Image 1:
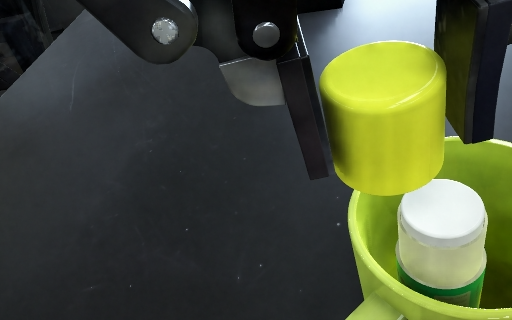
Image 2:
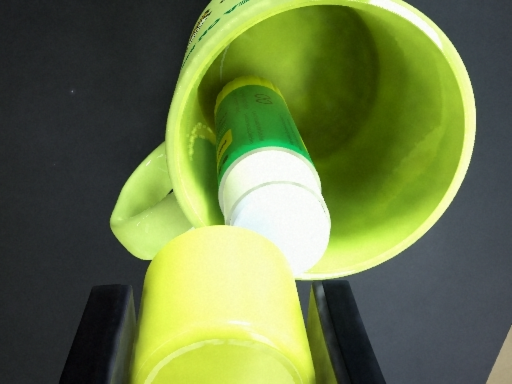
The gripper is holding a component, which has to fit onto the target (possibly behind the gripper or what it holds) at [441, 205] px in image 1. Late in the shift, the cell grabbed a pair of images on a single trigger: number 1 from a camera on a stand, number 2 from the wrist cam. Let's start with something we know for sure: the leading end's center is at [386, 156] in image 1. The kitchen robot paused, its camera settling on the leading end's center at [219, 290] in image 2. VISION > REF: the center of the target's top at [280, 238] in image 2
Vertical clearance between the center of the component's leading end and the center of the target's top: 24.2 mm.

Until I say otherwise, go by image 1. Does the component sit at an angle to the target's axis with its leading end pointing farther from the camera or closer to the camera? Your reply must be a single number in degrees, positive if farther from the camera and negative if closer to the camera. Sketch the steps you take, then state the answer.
Leading end at [386, 156]
20 mm back along its center line: [381, 101]
If it were straight, that would be at [381, 100]
The difference has a component of 0.6 px closer to the camera
At about 2.29 px/mm, that's 0.6 / 2.29 = 0.3 mm
Its tail end leans asin(0.3 / 20) = 1° that way, so its leading end points farther from the camera
Final answer: 1
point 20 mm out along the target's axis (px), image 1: [442, 160]
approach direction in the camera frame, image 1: [0.26, 0.72, 0.64]
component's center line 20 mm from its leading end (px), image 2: [221, 359]
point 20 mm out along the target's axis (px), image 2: [291, 285]
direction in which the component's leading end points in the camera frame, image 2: [-0.07, -0.44, 0.90]
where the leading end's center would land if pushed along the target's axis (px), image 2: [218, 232]
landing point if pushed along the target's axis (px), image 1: [390, 210]
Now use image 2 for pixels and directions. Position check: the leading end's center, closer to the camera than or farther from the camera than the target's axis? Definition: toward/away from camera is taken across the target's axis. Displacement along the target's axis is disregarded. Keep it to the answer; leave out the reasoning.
closer
